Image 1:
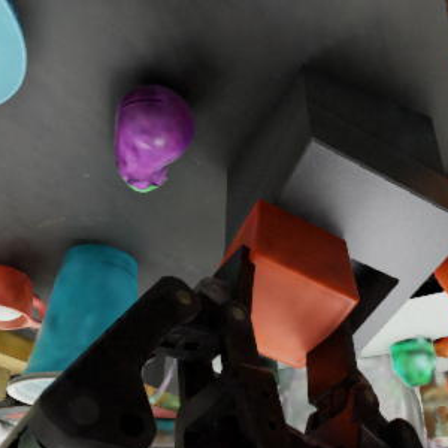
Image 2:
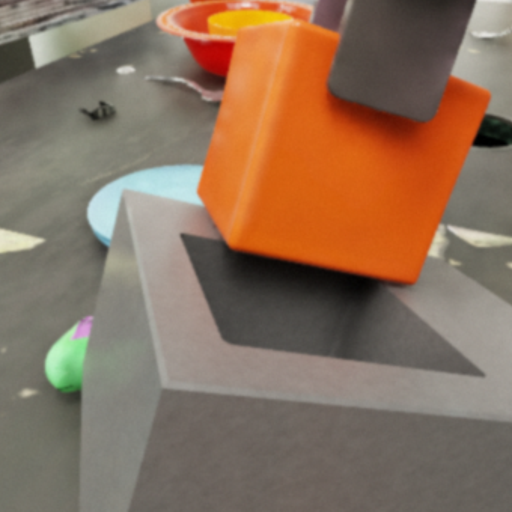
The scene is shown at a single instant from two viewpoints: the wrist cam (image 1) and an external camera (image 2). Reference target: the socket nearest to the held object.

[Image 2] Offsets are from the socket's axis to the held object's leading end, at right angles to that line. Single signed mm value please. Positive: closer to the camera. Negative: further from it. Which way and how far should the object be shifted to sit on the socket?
37.5
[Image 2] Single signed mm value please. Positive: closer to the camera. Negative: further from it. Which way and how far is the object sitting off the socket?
-37.5
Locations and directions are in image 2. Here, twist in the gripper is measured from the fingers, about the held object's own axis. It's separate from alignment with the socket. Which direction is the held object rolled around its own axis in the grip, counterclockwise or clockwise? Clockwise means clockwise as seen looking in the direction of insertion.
Counterclockwise
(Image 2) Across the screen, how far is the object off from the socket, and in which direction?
8.0 mm to the left
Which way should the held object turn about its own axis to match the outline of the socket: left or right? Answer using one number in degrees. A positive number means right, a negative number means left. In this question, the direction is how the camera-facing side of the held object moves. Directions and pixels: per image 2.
1
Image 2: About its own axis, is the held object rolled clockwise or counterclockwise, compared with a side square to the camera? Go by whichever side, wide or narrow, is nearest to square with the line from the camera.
Counterclockwise
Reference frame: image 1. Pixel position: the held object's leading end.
(280, 255)
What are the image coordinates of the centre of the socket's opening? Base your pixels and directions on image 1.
(335, 295)
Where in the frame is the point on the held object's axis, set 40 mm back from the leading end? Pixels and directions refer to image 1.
(279, 309)
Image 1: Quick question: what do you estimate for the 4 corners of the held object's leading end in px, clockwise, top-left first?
(258, 195), (347, 239), (297, 305), (216, 270)
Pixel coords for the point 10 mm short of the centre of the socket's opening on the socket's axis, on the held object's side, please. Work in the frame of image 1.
(337, 307)
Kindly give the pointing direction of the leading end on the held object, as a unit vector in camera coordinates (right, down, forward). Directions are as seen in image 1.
[0.02, -0.63, 0.78]
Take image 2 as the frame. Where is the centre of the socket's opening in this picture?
(314, 296)
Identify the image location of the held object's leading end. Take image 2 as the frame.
(295, 237)
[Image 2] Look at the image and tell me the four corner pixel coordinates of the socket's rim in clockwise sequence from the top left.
(176, 231), (366, 269), (489, 378), (224, 343)
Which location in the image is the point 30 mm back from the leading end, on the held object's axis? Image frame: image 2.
(332, 119)
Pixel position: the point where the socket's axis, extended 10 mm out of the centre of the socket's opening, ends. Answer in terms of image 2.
(331, 247)
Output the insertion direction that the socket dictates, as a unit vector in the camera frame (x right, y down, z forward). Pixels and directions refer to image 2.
[-0.29, 0.92, 0.28]
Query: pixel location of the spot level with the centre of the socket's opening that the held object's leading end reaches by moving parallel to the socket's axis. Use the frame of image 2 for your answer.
(294, 239)
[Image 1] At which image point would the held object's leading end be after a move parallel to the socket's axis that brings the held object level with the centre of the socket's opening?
(280, 254)
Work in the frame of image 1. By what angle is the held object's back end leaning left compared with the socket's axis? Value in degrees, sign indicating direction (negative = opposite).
1
